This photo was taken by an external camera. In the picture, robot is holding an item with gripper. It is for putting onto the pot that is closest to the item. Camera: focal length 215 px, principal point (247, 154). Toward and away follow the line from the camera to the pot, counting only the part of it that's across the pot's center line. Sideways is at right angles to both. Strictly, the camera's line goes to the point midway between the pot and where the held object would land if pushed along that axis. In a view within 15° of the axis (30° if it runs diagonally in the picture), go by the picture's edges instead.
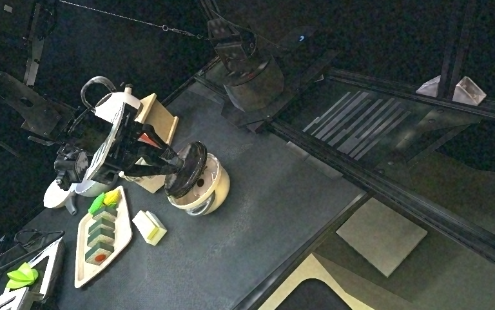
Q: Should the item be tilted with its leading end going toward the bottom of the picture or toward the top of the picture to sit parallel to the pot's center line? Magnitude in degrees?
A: 12° down
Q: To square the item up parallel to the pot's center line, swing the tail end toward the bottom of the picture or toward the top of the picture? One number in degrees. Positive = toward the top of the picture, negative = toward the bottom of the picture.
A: 12
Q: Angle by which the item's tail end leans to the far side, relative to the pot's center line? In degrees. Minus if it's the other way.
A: 7
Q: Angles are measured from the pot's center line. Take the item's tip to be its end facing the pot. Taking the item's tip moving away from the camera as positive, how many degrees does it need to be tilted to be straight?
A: 7°
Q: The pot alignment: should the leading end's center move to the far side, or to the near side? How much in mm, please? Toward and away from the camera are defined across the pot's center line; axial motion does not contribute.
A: Hard to tell from this view: probably between 14.0 mm to the near side and 0.0 mm. I'd look again from closer, or from another side.
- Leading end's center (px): (186, 169)
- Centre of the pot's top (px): (192, 177)
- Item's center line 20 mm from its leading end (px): (177, 164)
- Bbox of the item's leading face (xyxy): [167, 142, 207, 199]
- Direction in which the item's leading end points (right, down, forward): [0.65, 0.46, 0.61]
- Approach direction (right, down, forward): [0.45, 0.59, 0.67]
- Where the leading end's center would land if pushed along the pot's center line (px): (191, 173)
